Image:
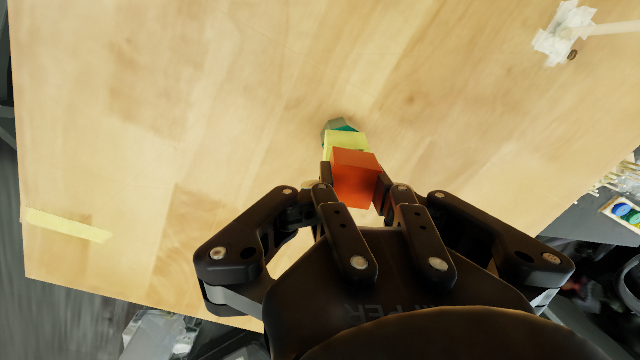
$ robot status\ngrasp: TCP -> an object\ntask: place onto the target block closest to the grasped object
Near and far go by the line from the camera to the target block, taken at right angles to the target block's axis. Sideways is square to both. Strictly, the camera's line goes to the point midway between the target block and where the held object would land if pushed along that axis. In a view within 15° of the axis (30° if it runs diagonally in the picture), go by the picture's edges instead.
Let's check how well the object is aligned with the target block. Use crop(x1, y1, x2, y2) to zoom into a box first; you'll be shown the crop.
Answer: crop(300, 120, 400, 220)
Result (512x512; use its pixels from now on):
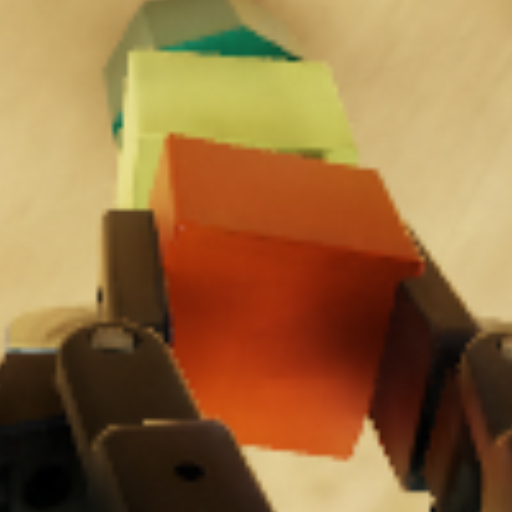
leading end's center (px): [246, 244]
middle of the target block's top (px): [238, 228]
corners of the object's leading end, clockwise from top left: [164, 129], [383, 168], [318, 347], [117, 316]
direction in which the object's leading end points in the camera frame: [-0.03, -0.54, 0.84]
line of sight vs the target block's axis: 24 degrees
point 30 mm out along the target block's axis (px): [271, 316]
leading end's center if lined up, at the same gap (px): [244, 244]
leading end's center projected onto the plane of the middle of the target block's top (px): [240, 228]
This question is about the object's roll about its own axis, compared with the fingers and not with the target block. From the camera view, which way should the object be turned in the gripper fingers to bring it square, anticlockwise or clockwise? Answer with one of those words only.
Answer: anticlockwise
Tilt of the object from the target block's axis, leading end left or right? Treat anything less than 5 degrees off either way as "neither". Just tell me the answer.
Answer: neither
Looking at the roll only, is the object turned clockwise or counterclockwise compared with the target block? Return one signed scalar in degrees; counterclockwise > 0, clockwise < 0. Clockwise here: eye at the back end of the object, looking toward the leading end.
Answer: -7
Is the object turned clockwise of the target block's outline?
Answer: Yes.
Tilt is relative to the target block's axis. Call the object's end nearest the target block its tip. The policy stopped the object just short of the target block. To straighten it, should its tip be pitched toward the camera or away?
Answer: Its tip should be pitched away from the camera.
